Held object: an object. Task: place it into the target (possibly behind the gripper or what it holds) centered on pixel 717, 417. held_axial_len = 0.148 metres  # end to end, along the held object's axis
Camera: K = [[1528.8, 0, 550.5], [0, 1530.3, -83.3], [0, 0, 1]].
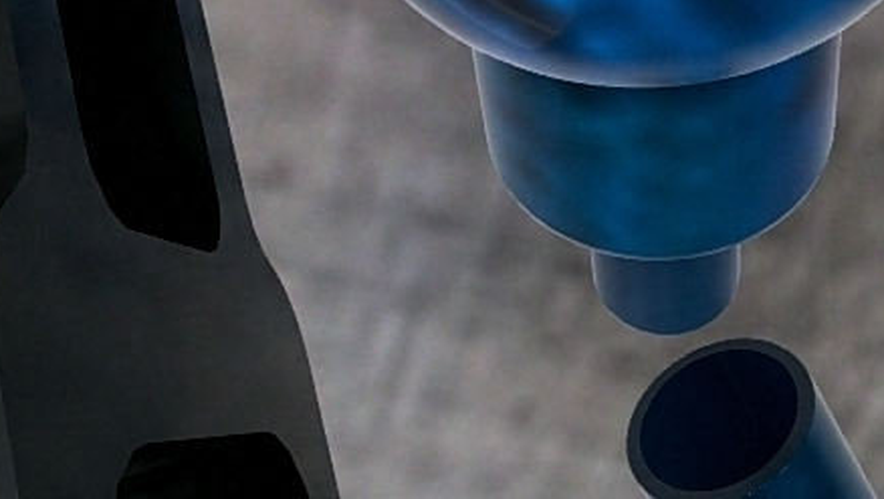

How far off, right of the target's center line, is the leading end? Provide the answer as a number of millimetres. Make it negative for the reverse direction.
2.3

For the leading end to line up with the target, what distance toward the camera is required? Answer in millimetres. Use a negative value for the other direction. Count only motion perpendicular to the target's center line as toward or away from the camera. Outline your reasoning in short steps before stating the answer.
Leading end at (666, 276), target at (717, 417)
Gap along the axis ≈ 15.5 mm
Pushed straight in, it lands at (734, 394)
Its miss has a component of 10.6 px away from the camera
Scale that way ≈ 8.37 px/mm
Offset = 10.6 / 8.37 = 1.3 mm
Answer: 1.3

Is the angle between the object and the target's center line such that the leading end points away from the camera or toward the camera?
Away

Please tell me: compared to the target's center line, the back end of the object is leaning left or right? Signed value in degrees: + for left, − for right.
-15
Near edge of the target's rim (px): (751, 475)
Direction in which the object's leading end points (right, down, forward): [0.08, 0.74, 0.67]
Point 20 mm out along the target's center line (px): (626, 263)
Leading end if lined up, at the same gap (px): (647, 299)
